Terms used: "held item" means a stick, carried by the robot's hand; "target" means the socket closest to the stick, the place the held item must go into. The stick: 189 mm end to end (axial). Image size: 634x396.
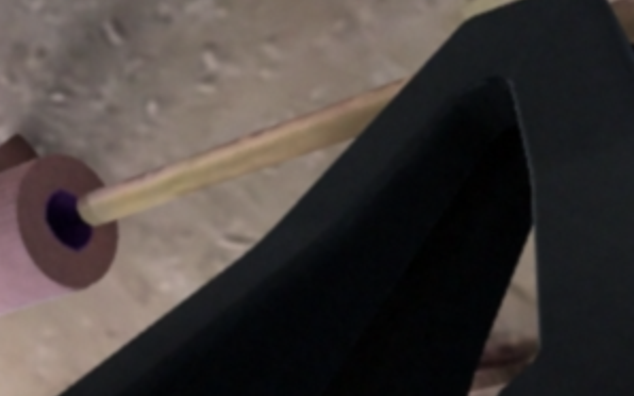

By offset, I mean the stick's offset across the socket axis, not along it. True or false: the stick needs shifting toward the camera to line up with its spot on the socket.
True

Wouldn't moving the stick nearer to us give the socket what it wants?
Yes
